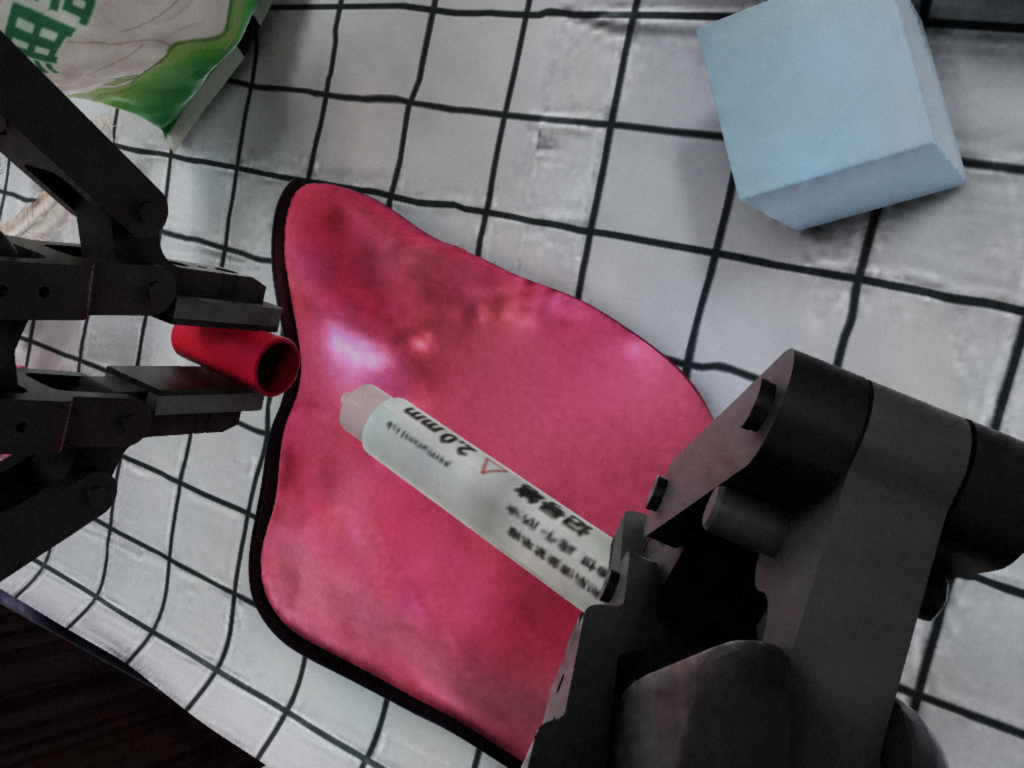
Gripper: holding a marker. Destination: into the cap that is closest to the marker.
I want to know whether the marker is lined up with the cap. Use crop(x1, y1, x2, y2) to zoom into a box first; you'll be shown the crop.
crop(90, 200, 550, 660)
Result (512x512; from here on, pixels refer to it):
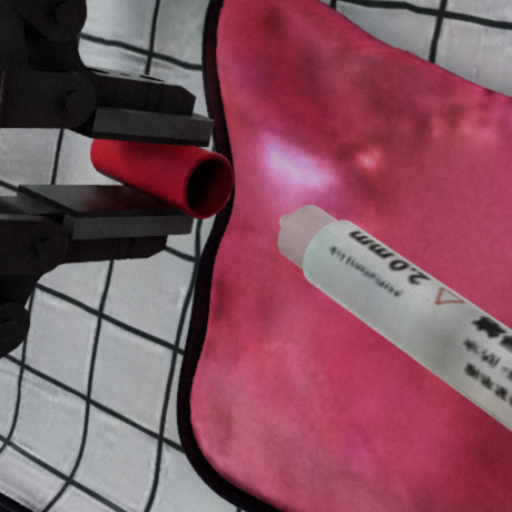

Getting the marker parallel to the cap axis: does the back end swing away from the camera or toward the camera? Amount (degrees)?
away, 1 degree

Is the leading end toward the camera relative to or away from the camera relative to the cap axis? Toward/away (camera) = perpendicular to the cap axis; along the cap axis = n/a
toward

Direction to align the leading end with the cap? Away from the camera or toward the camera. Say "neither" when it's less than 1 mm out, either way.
away

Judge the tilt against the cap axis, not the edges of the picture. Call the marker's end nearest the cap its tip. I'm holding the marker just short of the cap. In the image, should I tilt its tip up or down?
Down

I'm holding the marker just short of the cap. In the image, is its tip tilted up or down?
Up

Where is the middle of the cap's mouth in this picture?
[209, 187]

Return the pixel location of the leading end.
[283, 218]

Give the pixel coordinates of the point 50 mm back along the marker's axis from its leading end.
[448, 335]

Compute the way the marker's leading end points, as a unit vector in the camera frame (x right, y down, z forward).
[-0.72, -0.44, 0.53]

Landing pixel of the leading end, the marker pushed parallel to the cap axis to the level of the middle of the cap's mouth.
[181, 178]

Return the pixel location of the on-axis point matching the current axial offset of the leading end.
[309, 226]
